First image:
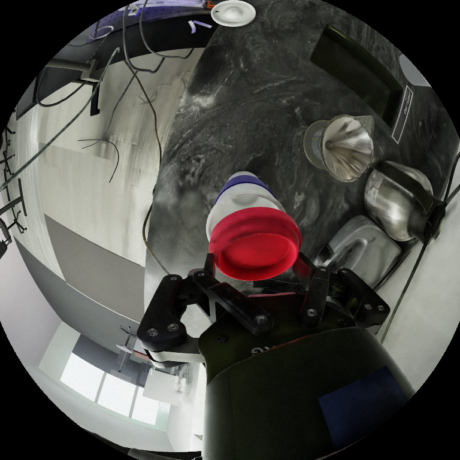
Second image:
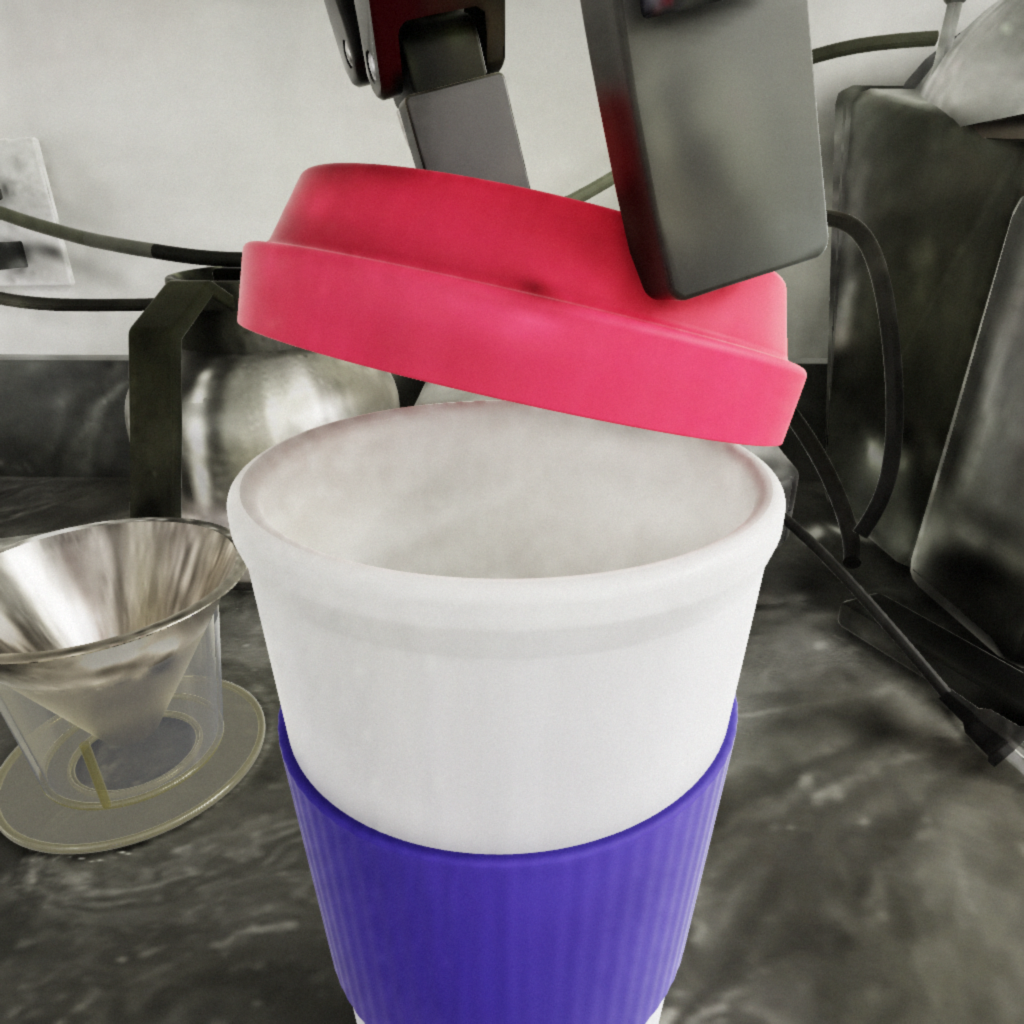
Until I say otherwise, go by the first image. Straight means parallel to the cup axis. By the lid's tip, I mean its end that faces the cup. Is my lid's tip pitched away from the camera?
No.

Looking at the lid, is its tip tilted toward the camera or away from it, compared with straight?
toward

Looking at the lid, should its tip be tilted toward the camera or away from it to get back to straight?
away

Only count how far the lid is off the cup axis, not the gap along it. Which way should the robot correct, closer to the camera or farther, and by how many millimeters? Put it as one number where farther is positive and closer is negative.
-5 mm

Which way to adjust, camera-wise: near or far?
Near.

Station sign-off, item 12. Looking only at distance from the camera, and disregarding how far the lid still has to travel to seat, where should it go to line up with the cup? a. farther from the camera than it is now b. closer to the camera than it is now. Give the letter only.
b

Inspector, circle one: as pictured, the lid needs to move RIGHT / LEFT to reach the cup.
Left

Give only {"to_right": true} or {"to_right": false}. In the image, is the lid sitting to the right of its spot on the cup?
{"to_right": true}

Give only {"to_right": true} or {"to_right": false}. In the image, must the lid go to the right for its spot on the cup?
{"to_right": false}
